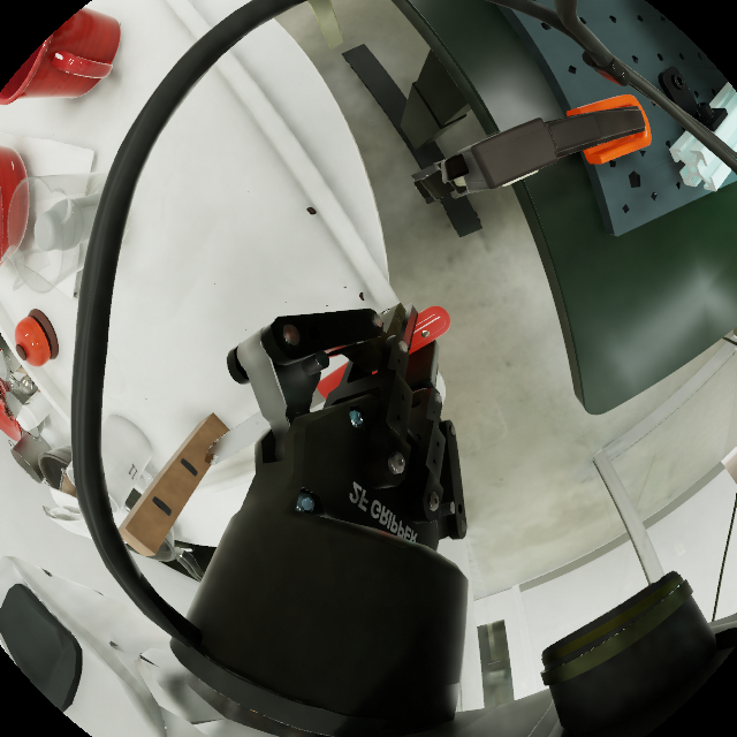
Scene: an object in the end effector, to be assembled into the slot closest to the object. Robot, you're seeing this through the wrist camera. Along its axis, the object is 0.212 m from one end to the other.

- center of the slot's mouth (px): (189, 467)
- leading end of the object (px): (205, 461)
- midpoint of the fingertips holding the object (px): (409, 331)
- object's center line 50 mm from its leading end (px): (242, 438)
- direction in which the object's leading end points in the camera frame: [-0.82, 0.51, 0.27]
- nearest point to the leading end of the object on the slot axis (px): (202, 459)
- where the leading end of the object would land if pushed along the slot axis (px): (192, 469)
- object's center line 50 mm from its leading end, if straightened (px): (240, 441)
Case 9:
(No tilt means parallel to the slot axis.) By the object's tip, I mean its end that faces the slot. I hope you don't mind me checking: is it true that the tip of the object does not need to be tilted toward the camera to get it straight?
Yes
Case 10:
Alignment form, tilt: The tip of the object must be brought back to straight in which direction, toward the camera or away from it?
The tip must be brought back 4° away from the camera.
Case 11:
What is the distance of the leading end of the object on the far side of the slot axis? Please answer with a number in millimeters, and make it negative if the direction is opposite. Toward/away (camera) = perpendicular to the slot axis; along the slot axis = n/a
+2
